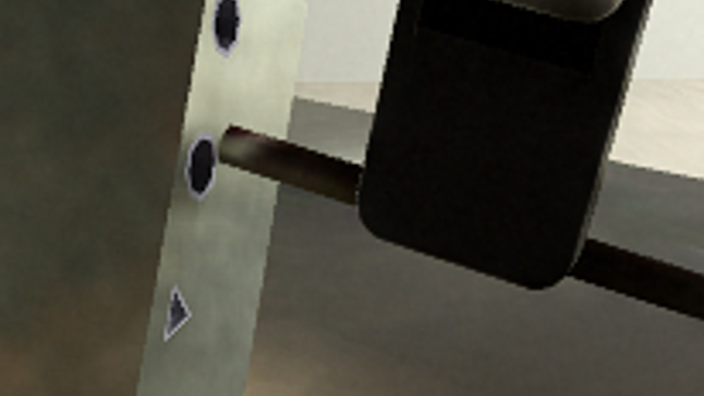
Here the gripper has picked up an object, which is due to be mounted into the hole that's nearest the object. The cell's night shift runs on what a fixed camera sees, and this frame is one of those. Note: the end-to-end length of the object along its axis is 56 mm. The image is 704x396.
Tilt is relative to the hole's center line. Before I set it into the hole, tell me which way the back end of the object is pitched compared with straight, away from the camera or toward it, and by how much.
Away from the camera by 4°
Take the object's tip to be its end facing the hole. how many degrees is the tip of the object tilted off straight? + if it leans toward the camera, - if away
+4°
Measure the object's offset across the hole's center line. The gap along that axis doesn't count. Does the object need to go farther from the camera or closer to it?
Closer to the camera, by 2.3 mm.
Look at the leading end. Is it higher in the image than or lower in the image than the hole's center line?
higher
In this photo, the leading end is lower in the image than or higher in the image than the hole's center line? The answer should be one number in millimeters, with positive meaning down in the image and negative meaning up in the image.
-2.5
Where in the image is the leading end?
(227, 144)
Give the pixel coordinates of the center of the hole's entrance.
(201, 166)
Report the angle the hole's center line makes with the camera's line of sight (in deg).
64°
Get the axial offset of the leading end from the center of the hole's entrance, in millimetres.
1.4 mm
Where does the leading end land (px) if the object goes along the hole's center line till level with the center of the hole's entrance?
(214, 142)
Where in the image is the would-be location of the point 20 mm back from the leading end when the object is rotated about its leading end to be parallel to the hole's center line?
(411, 163)
